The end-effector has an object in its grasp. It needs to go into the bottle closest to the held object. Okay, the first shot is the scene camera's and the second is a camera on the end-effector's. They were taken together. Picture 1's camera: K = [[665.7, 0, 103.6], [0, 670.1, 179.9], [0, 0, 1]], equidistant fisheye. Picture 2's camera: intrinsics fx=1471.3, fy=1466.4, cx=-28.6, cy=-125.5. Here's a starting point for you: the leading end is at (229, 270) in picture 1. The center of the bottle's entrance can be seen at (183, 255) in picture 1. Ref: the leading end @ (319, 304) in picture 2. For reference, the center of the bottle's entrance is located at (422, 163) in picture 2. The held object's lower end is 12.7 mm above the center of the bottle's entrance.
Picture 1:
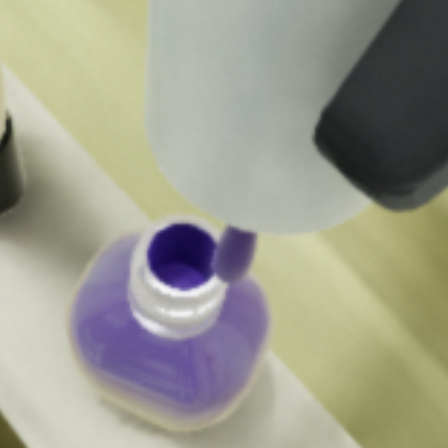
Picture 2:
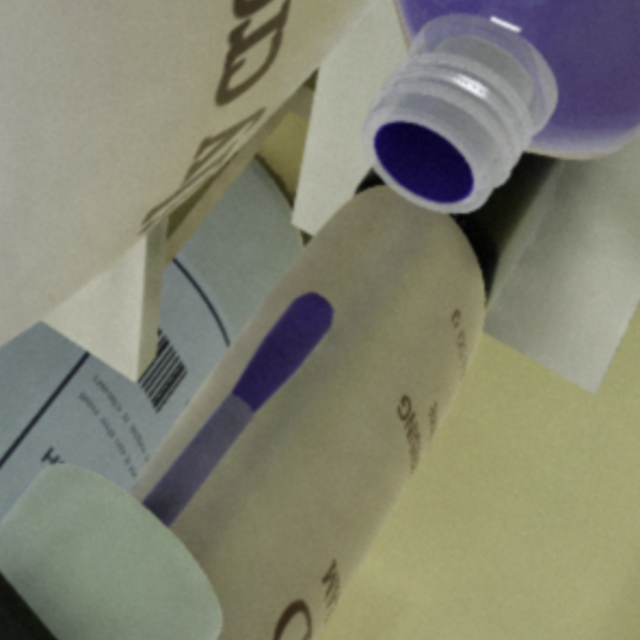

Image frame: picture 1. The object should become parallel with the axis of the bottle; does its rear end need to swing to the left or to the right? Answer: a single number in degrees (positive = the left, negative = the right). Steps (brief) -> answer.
Leading end at (229, 270)
30 mm back along its center line: (278, 97)
If it were straight, that would be at (292, 84)
The difference has a component of 11.7 px to the left
At about 15.45 px/mm, that's 11.7 / 15.45 = 0.8 mm
Its rear end leans asin(0.8 / 30) = 2° that way, so its leading end points to the right
Answer: -2
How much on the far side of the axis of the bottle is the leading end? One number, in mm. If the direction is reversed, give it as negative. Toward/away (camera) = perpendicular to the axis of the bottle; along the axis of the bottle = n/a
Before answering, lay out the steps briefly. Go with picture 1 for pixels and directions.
Picture 1: leading end at (229, 270), bottle at (183, 255)
Picture 2: leading end at (319, 304), bottle at (422, 163)
Let g be the gap along the axis, d the offset away from picture 1's camera, and s the offset to the right in picture 1
s ≈ 5.5 mm
In picture 1 it looks -0.6 mm out along the axis: 0.42 g + 0.9 d - 0.07 s = -0.6
In picture 2 it looks 15.1 mm out along the axis: 0.79 g - 0.44 d + 0.43 s = 15.1
Solving: g = 12.7 mm, d = -6.2 mm
Answer: -6.2
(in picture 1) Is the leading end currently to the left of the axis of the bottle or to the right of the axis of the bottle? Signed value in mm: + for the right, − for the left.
5.5
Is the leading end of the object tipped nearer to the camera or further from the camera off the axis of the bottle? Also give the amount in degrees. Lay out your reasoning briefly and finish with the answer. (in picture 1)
Leading end at (229, 270)
30 mm back along its center line: (278, 97)
If it were straight, that would be at (292, 84)
The difference has a component of 15.3 px nearer to the camera
At about 11.87 px/mm, that's 15.3 / 11.87 = 1.3 mm
Its rear end leans asin(1.3 / 30) = 2° that way, so its leading end points further from the camera
Answer: 2° further
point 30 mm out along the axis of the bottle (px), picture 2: (247, 419)
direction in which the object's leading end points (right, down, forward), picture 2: [0.66, -0.52, 0.55]
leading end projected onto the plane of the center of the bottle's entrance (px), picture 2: (386, 206)
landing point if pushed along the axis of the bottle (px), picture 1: (214, 312)
